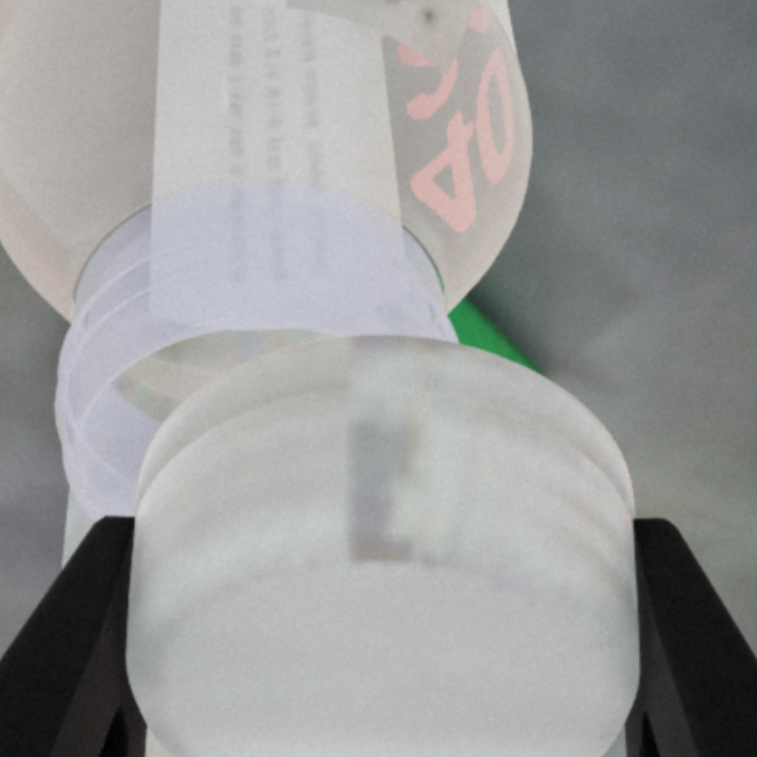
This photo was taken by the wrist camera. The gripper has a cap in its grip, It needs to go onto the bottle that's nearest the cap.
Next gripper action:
Tilt the cap's back end 5° right, pivoting on its leading end. Shift the cap 10 mm left. Then slide it straight on.
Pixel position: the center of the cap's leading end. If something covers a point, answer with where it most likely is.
(384,502)
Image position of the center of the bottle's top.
(263,462)
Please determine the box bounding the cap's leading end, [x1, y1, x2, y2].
[139, 325, 631, 649]
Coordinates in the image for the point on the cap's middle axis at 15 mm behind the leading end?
(381,646)
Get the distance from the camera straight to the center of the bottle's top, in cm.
15.7 cm
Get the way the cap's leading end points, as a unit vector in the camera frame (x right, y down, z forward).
[0.04, -0.67, 0.74]
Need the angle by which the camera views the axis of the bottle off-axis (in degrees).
49°
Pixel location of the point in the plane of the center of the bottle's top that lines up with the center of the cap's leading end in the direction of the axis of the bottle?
(380,458)
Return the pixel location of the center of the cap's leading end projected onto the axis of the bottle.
(264,506)
